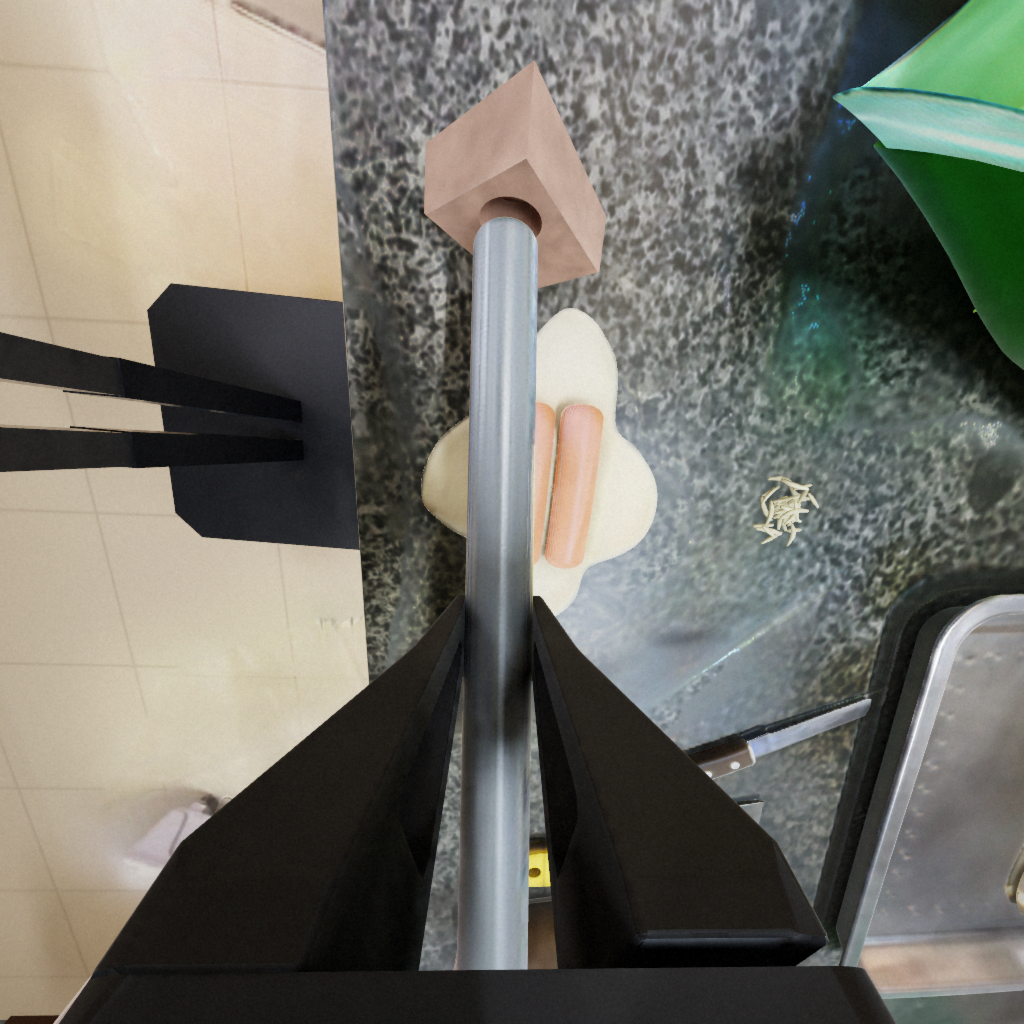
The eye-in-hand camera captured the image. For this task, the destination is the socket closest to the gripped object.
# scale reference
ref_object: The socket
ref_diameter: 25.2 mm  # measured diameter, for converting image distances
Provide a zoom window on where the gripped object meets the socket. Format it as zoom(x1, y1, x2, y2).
zoom(280, 0, 860, 580)
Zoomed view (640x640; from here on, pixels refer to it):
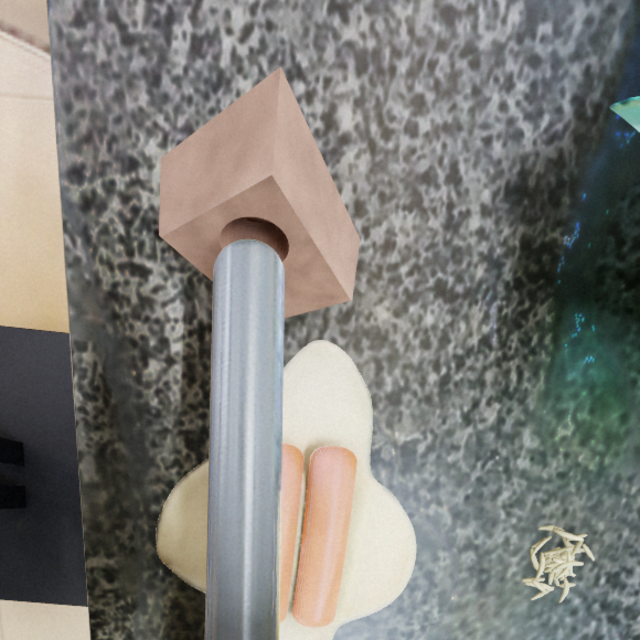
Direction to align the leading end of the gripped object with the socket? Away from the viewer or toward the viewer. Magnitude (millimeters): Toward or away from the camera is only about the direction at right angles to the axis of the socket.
away, 15.2 mm
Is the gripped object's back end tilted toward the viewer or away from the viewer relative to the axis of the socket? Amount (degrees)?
toward, 14°
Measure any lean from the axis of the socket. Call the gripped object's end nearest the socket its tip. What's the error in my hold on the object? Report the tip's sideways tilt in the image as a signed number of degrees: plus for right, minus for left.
-3°
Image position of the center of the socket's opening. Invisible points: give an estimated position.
x=254, y=246
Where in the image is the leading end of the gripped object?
x=249, y=274
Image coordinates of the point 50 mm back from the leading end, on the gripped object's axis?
x=246, y=424
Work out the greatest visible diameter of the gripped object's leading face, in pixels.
72 px
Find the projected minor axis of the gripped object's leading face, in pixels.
66 px
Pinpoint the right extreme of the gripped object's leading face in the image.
x=284, y=277
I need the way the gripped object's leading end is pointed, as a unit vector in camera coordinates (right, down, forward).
[0.02, -1.00, 0.03]
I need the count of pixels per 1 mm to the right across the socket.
2.8
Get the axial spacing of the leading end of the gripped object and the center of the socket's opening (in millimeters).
17.8 mm
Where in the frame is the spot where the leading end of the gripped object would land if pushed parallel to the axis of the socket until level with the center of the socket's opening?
x=253, y=209
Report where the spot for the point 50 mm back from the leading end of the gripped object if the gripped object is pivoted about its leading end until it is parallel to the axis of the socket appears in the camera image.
x=237, y=435
